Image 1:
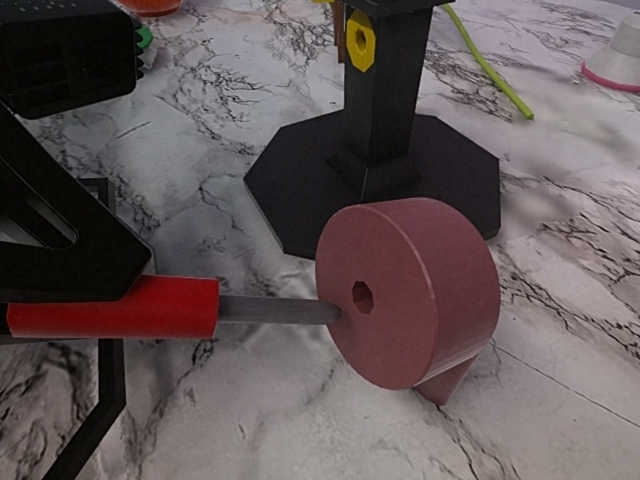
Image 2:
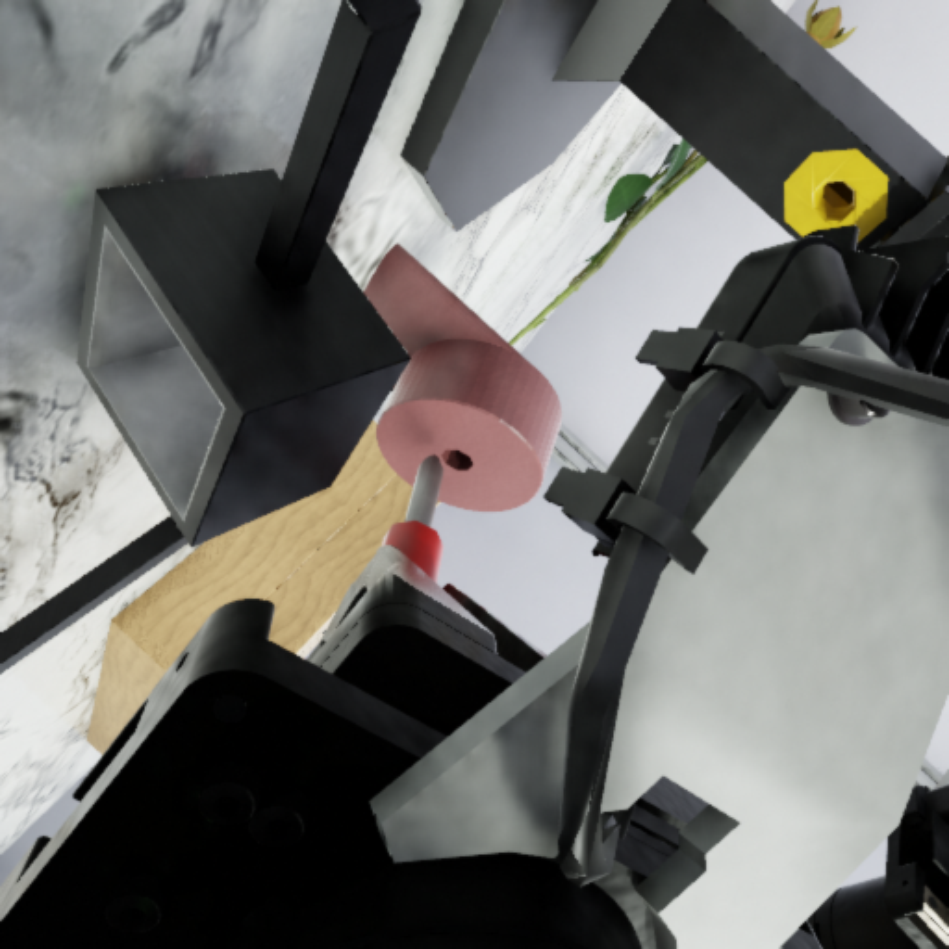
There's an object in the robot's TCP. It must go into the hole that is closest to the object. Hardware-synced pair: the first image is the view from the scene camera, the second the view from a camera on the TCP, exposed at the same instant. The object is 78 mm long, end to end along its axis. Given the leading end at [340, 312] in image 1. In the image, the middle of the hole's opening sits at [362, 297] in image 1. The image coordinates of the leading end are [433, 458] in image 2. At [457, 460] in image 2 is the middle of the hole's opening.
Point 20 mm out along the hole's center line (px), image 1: [302, 315]
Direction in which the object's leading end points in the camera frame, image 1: [0.93, 0.11, 0.35]
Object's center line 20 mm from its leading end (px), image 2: [423, 502]
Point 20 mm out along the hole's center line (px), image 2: [436, 511]
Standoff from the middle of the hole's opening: 4.6 mm
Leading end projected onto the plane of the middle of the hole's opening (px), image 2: [438, 447]
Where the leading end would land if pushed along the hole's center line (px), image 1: [352, 309]

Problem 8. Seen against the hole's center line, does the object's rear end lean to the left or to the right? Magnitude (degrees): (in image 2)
6° right

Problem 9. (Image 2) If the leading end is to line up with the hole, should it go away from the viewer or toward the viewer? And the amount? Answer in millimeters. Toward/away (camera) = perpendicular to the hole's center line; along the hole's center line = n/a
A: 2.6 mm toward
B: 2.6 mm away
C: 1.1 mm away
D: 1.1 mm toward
B

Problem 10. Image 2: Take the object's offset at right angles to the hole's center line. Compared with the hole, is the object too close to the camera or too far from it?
Too close

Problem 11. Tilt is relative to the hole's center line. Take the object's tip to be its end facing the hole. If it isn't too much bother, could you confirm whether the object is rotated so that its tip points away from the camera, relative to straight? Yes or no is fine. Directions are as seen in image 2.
Yes

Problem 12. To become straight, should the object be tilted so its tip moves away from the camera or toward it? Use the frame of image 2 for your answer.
It should be tilted so its tip moves toward the camera.

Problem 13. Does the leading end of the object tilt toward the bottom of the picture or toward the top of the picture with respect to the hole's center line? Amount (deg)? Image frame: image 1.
17° down

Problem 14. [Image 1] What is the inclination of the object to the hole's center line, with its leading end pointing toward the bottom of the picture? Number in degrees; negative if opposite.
+17
